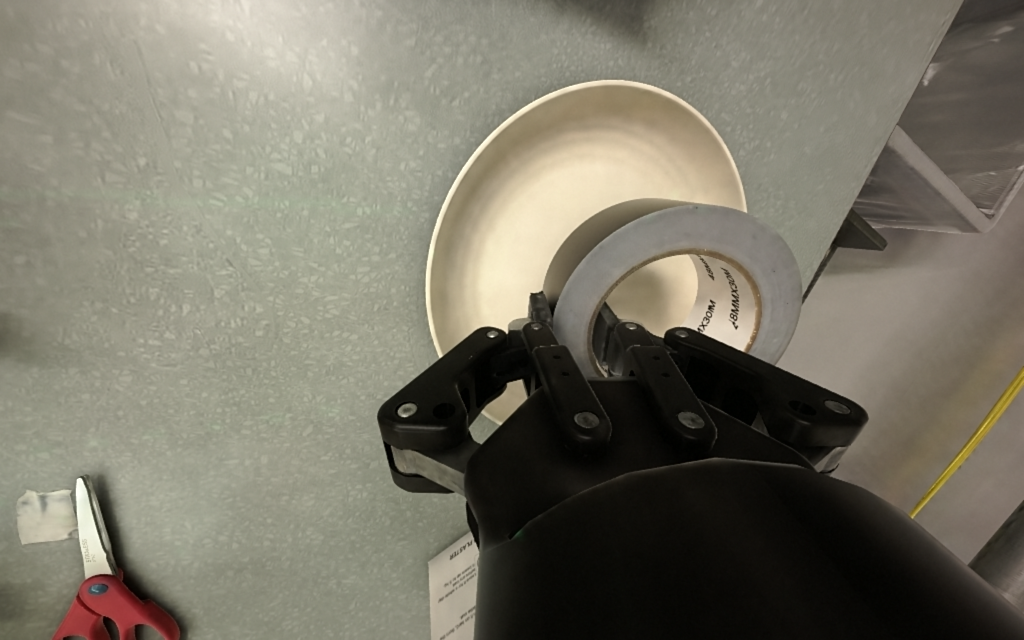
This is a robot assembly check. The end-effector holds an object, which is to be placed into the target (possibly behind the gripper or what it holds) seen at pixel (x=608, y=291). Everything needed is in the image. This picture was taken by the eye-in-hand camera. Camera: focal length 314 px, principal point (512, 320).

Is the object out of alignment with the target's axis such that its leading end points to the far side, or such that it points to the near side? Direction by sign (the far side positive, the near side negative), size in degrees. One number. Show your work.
Leading end at (634, 297)
30 mm back along its center line: (654, 316)
If it were straight, that would be at (670, 311)
The difference has a component of 10.1 px to the near side
At about 1.4 px/mm, that's 10.1 / 1.4 = 7.2 mm
Its tail end leans asin(7.2 / 30) = 14° that way, so its leading end points to the far side
Answer: +14
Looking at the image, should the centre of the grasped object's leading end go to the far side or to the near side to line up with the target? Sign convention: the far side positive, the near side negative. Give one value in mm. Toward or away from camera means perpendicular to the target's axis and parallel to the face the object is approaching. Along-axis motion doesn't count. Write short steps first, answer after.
Leading end at (634, 297), target at (608, 291)
Gap along the axis ≈ 28.1 mm
Pushed straight in, it lands at (608, 287)
Its miss has a component of 1.1 px to the near side
Scale that way ≈ 1.17 px/mm
Offset = 1.1 / 1.17 = 0.9 mm
Answer: +0.9
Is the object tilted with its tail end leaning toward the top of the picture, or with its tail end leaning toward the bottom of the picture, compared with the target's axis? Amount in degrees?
down, 11°
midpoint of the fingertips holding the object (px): (564, 310)
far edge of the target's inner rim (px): (718, 334)
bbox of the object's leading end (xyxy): [541, 198, 731, 375]
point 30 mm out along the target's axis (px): (635, 302)
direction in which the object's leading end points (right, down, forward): [0.00, -0.41, 0.91]
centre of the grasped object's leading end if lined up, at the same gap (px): (633, 301)
